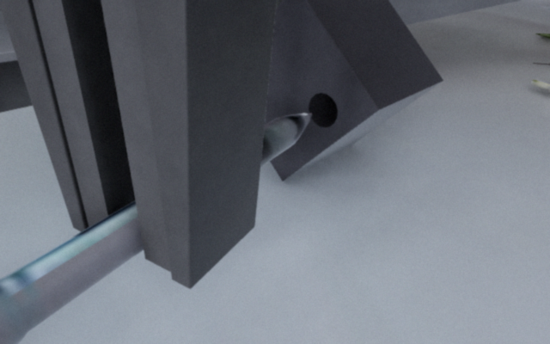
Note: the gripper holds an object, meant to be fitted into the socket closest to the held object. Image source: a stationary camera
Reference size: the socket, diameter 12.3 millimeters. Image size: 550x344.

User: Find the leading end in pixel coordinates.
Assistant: x=311, y=114
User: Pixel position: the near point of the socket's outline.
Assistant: x=336, y=105
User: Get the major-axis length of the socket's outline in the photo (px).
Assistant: 35
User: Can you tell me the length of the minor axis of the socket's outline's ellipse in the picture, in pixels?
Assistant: 28
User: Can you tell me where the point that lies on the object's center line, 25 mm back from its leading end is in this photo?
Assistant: x=273, y=138
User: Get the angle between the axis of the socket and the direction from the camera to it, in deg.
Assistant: 38
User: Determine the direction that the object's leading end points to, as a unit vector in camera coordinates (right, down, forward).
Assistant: [0.51, -0.39, 0.76]
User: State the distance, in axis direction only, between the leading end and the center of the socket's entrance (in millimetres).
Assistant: 7.3
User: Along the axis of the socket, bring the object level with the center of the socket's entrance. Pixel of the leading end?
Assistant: x=323, y=109
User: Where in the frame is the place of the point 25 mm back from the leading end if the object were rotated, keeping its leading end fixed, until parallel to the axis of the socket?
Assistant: x=262, y=133
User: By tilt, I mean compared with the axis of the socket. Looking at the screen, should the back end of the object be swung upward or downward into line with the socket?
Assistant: upward
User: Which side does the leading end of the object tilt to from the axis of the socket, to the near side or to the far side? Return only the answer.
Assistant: Far side
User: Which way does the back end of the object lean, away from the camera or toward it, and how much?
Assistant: Toward the camera, 8 degrees.
